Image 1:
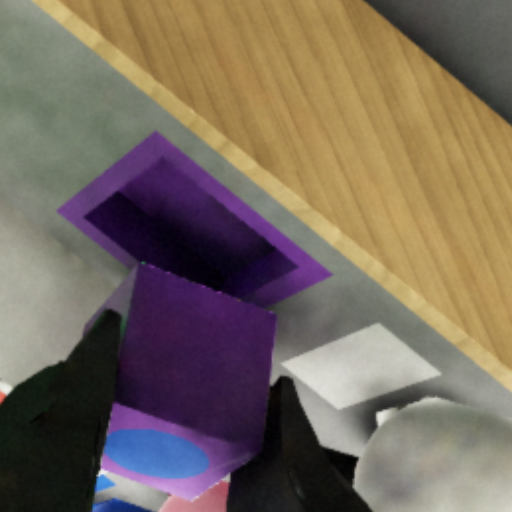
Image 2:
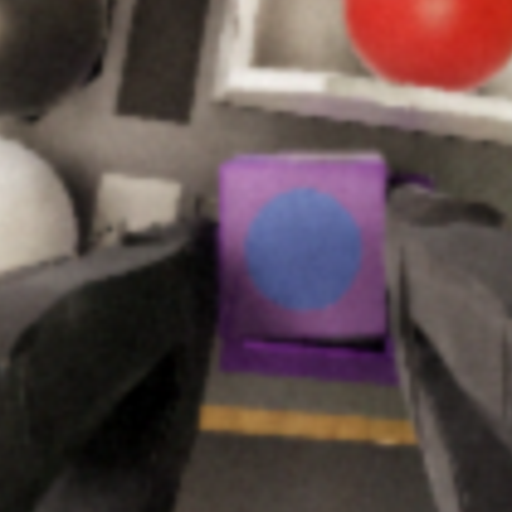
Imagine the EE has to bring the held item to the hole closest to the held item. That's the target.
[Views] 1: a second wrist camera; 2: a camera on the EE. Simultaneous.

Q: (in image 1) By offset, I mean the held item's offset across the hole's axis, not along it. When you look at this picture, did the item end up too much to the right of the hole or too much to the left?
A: right

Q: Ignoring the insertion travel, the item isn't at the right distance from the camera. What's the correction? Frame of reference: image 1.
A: Bring it closer to the camera.

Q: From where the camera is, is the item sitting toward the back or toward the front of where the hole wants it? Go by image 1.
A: back

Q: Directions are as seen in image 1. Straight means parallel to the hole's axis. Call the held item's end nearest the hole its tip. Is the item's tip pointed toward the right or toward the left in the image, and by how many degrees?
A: Toward the left, 16°

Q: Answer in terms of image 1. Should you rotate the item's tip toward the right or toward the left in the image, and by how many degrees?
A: Toward the right, 16°

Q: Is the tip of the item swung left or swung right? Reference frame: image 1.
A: It's swung left.

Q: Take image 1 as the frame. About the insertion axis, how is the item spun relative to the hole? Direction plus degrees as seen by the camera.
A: CCW 9°

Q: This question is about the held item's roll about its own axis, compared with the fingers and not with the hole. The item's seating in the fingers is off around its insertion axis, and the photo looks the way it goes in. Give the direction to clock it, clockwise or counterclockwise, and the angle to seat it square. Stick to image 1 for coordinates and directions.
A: counterclockwise, 2°
